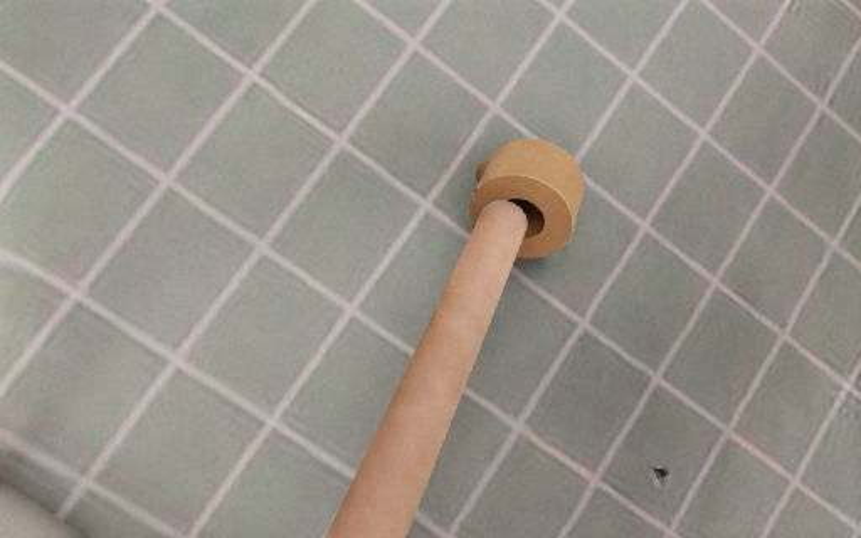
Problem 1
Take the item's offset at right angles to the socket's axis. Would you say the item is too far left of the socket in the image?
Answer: Yes

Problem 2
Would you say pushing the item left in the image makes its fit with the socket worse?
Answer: Yes

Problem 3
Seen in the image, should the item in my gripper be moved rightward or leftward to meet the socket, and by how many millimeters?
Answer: Rightward, 4 mm
